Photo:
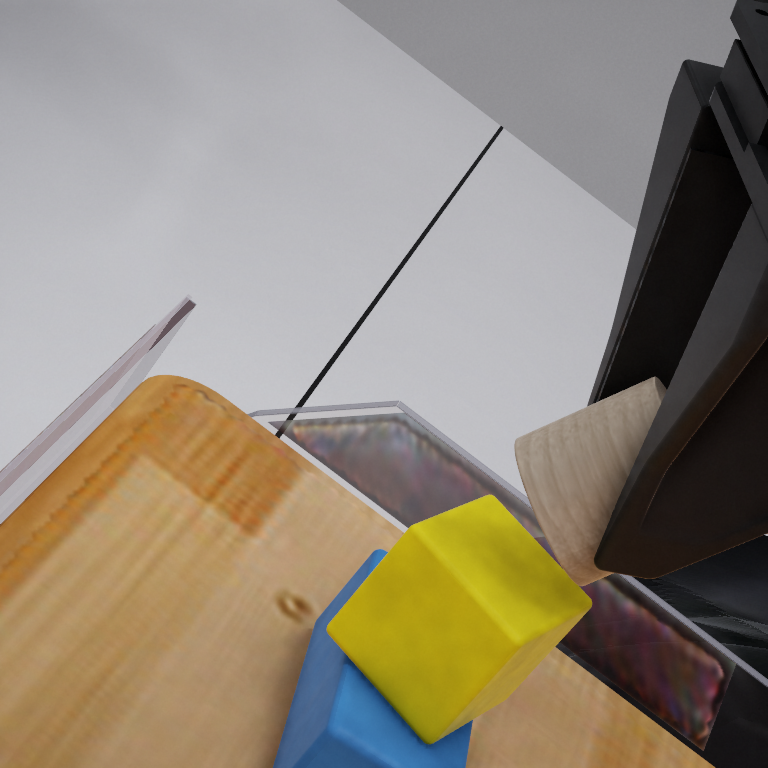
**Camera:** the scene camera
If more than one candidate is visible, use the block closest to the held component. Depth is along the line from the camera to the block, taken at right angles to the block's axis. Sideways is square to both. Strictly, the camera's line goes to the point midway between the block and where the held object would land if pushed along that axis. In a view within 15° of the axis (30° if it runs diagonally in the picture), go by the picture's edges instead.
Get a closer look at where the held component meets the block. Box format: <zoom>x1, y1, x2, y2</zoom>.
<zoom>310, 390, 660, 740</zoom>
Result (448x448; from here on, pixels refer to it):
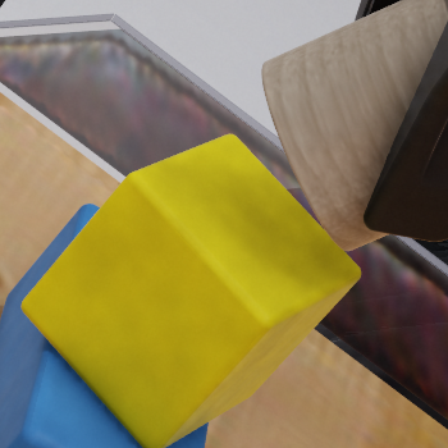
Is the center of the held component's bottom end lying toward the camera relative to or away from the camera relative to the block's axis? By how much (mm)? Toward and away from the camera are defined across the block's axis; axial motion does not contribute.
away, 0.6 mm
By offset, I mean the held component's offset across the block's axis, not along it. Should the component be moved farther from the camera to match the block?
No
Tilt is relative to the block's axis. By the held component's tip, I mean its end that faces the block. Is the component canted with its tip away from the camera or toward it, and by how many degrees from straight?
Tip toward the camera, 16°
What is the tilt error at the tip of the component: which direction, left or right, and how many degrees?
Left, 25°
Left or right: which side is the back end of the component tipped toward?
Right
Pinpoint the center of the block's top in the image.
(251, 221)
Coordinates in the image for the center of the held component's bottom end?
(305, 156)
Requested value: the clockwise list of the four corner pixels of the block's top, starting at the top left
(128, 169), (233, 128), (368, 271), (271, 325)
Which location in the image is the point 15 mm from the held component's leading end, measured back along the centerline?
(398, 116)
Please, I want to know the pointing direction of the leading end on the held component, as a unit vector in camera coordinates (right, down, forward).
[-0.89, 0.41, 0.22]
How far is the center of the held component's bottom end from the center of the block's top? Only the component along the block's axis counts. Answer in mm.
14.0 mm
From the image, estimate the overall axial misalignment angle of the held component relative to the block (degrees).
29°
